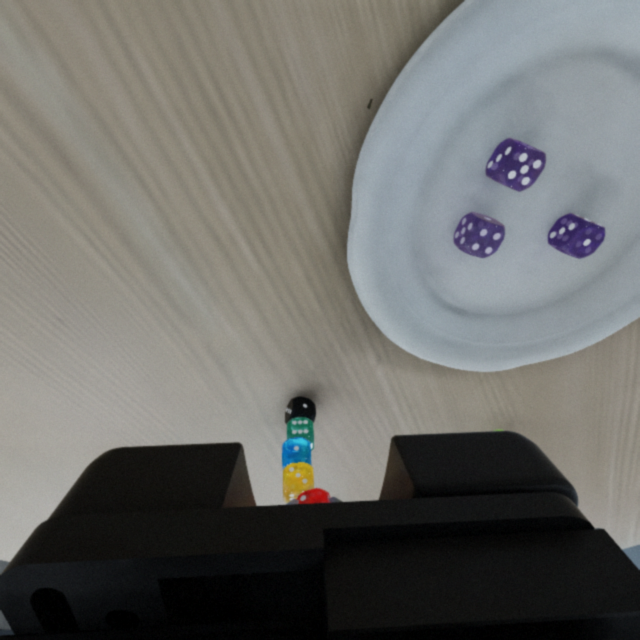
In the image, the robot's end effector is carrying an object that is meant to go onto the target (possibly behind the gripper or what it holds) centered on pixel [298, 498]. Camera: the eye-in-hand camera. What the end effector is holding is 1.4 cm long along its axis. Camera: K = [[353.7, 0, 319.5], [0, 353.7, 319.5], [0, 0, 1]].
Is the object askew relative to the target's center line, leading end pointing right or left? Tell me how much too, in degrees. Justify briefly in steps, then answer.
Leading end at x=314, y=499
10 mm back along its center line: x=315, y=520
If it were straight, that would be at x=316, y=523
The difference has a component of 0.4 px left
At about 2.48 px/mm, that's 0.4 / 2.48 = 0.2 mm
Its tail end leans asin(0.2 / 10) = 1° that way, so its leading end points right
Answer: right, 1°
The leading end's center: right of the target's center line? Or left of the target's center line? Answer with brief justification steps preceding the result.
Leading end at x=314, y=499, target at x=298, y=498
Gap along the axis ≈ 4.1 mm
Pushed straight on, it lands at x=314, y=490
Its miss has a component of 15.8 px right
Scale that way ≈ 2.27 px/mm
Offset = 15.8 / 2.27 = 7.0 mm
Answer: right
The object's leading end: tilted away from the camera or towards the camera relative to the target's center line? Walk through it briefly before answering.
Leading end at x=314, y=499
10 mm back along its center line: x=315, y=520
If it were straight, that would be at x=316, y=523
The difference has a component of 2.7 px towards the camera
At about 1.23 px/mm, that's 2.7 / 1.23 = 2.2 mm
Its tail end leans asin(2.2 / 10) = 13° that way, so its leading end points away from the camera
Answer: away
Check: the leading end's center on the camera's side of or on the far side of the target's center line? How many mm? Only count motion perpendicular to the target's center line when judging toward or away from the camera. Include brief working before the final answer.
Leading end at x=314, y=499, target at x=298, y=498
Gap along the axis ≈ 4.1 mm
Pushed straight on, it lands at x=314, y=490
Its miss has a component of 7.5 px towards the camera
Scale that way ≈ 1.23 px/mm
Offset = 7.5 / 1.23 = 6.1 mm
Answer: camera's side, 6.1 mm
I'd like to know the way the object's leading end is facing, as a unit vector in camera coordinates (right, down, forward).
[-0.05, -0.38, 0.92]
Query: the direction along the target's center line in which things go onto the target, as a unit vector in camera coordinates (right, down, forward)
[-0.06, -0.57, 0.82]
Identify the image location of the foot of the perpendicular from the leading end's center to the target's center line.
x=299, y=508
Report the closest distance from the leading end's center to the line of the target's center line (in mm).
9.3 mm
